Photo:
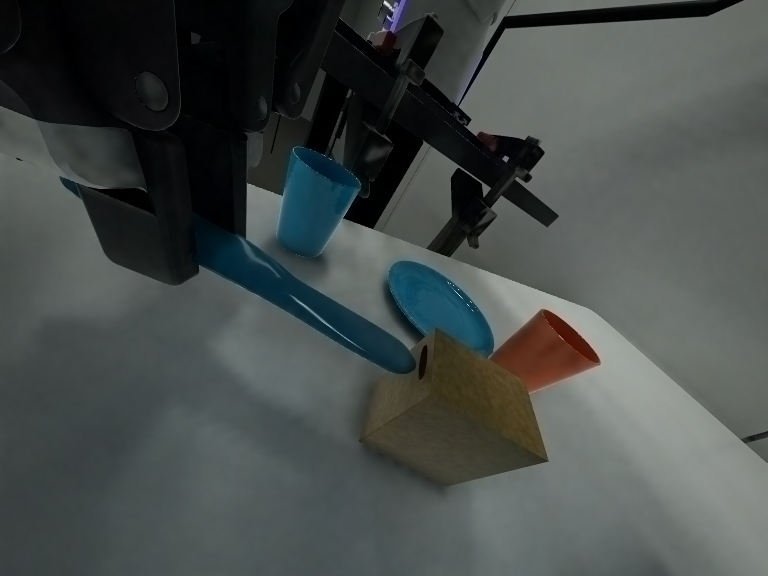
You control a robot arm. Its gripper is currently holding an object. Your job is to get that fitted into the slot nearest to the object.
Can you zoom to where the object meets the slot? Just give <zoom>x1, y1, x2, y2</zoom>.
<zoom>280, 260, 460, 440</zoom>
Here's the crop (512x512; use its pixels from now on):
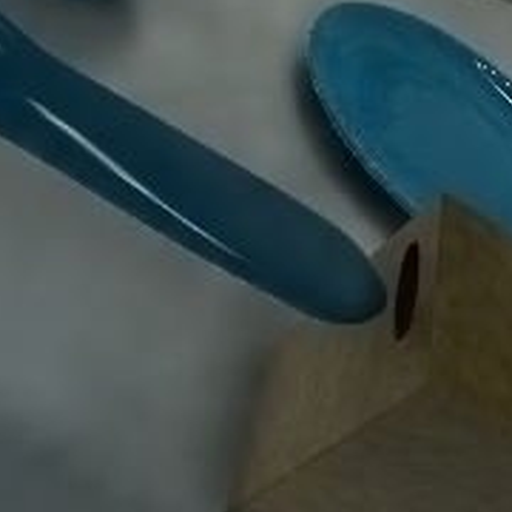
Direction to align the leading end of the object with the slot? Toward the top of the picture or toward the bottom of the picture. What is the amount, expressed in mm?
2.8 mm up
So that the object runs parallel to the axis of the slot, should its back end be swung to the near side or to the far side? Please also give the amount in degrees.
0 degrees
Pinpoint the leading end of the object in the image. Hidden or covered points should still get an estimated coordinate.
(382, 302)
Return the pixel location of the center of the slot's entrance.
(407, 288)
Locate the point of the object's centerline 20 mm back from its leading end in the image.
(231, 214)
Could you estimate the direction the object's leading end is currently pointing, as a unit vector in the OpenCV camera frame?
[0.84, 0.52, 0.11]
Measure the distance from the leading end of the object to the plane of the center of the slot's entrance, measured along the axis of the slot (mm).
2.4
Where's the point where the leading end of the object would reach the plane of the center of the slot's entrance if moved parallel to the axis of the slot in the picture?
(399, 312)
